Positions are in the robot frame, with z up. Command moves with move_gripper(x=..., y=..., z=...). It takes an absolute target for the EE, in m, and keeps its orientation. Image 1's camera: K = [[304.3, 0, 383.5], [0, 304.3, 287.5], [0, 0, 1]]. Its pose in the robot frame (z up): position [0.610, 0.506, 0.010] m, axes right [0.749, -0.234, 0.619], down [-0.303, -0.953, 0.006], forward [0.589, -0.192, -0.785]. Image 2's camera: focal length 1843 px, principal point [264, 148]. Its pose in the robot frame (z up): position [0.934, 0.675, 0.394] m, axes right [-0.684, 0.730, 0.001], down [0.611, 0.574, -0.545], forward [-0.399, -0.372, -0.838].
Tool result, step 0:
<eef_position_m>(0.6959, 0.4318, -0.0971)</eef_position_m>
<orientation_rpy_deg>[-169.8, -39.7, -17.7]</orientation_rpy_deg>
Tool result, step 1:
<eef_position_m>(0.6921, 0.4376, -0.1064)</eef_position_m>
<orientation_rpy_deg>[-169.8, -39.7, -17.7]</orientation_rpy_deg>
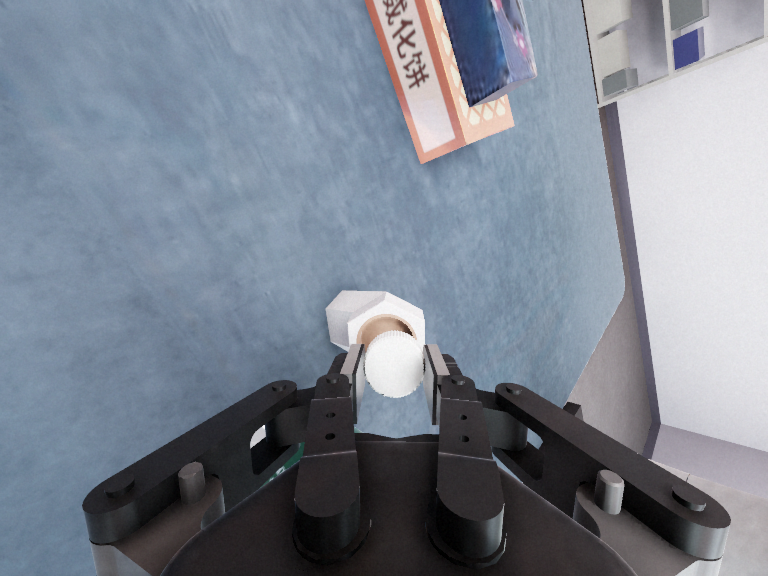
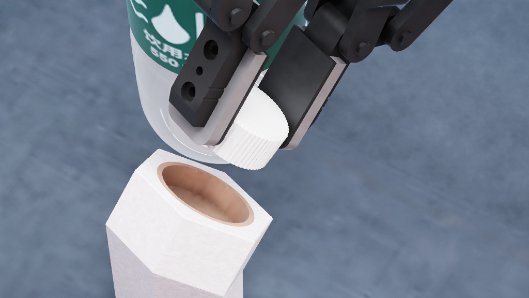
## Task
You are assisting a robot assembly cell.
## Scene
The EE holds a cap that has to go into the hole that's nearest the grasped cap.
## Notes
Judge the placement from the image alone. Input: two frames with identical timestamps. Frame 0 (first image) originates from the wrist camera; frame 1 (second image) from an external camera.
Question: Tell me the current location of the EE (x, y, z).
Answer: (0.6921, 0.4376, -0.1064)
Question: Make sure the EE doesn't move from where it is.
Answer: move_gripper(x=0.6921, y=0.4376, z=-0.1064)
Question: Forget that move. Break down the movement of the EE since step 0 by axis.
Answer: (-0.0038, 0.0058, -0.0093)
